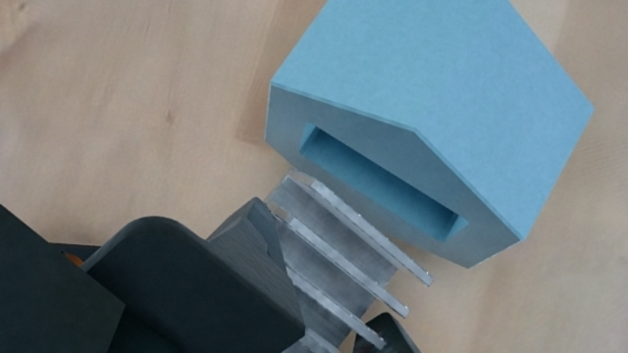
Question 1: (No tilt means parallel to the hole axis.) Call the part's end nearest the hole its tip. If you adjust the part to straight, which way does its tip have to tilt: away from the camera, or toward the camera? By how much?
Away from the camera, 11 degrees
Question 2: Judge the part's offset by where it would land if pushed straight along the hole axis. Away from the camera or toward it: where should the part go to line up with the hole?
Toward it
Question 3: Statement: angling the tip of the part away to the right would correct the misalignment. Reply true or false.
false
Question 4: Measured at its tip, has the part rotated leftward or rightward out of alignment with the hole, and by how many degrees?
Rightward, 6°
